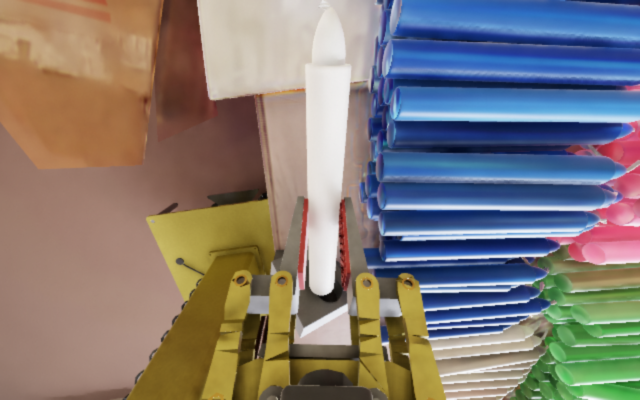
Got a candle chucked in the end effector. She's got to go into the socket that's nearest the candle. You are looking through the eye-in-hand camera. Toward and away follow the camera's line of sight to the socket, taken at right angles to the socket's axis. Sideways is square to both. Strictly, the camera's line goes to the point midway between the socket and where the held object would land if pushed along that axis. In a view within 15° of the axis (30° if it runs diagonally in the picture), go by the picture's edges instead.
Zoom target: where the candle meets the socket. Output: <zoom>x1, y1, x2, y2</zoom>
<zoom>270, 200, 380, 310</zoom>
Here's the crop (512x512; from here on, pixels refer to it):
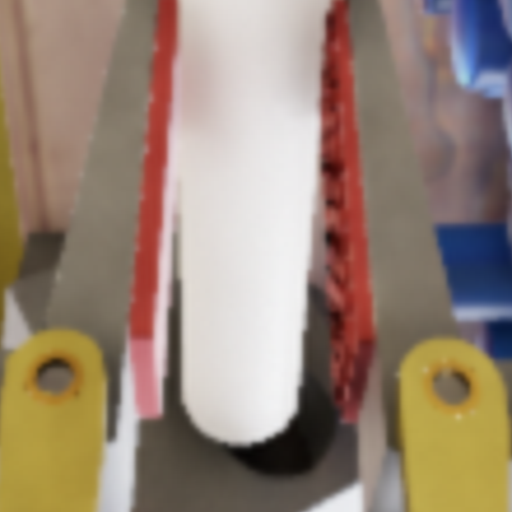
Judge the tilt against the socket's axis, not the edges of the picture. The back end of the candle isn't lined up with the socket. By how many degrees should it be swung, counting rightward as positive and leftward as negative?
+12°
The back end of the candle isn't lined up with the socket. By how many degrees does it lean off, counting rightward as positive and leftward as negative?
-12°
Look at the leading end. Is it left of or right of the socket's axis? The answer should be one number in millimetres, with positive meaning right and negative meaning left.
-8.0
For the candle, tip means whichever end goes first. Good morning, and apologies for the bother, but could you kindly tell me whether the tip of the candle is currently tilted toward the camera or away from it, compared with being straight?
Toward
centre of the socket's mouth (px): (274, 414)
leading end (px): (240, 394)
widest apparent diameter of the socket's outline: 129 px
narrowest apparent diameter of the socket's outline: 113 px
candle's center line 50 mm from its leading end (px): (246, 220)
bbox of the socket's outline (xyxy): [213, 357, 335, 476]
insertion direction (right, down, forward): [-0.19, 0.74, 0.65]
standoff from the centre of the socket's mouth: 5.5 mm
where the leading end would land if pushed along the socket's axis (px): (235, 407)
